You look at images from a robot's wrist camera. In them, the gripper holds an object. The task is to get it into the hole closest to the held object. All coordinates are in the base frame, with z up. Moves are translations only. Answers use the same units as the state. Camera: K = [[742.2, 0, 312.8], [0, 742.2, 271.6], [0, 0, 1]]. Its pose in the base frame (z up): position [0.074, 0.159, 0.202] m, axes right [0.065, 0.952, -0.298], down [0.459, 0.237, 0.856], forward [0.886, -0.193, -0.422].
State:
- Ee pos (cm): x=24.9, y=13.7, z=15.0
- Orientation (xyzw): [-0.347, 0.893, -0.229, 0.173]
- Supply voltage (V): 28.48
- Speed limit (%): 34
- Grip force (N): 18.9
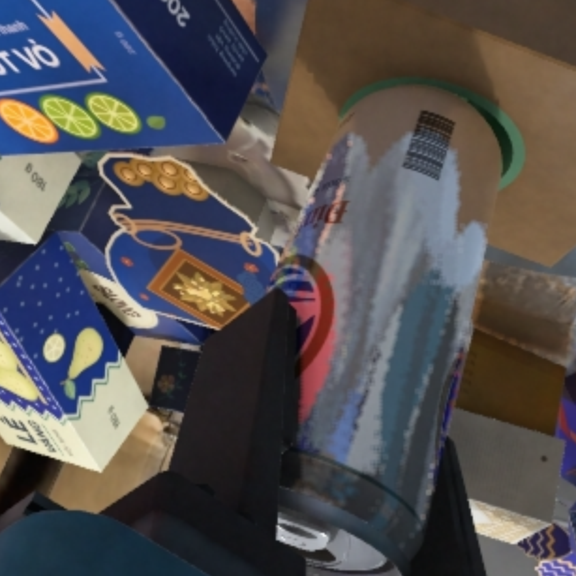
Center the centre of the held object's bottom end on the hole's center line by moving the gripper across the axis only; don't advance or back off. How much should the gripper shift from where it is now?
x=0.9, y=0.2, z=0.0
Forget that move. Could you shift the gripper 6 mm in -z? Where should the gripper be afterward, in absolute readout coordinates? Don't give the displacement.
x=24.9, y=13.7, z=14.4
